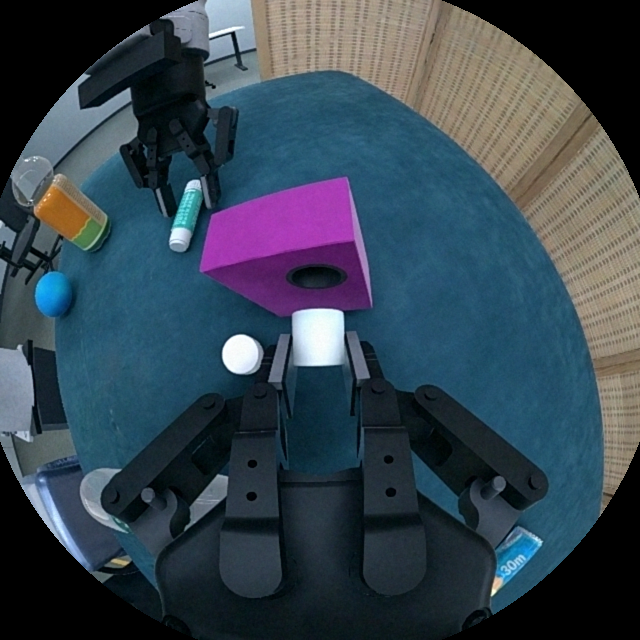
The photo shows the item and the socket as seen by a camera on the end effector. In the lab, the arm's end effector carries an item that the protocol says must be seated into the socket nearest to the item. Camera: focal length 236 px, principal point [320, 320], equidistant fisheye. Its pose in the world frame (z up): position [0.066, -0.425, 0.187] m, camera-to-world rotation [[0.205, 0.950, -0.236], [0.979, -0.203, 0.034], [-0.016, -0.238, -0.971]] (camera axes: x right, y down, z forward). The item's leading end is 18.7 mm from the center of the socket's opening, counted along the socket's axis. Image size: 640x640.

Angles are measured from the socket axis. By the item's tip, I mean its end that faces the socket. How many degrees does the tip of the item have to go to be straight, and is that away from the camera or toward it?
4°, away from the camera

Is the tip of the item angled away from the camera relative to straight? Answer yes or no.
no

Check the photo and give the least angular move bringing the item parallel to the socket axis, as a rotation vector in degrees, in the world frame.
[-1, -4, 0]

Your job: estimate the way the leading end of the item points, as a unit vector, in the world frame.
[-0.98, 0.18, 0.07]

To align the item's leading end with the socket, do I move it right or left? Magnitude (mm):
Left, 0.3 mm

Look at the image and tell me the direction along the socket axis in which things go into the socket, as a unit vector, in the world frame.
[-0.98, 0.18, 0.00]

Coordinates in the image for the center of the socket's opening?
[316, 278]

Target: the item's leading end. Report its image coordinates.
[317, 314]

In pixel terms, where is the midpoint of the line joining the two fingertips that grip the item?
[318, 355]

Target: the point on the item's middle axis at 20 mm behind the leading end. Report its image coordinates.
[318, 354]

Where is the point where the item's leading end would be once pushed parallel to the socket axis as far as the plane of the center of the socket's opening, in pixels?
[317, 279]

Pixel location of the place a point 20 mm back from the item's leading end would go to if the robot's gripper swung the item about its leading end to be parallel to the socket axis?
[318, 354]
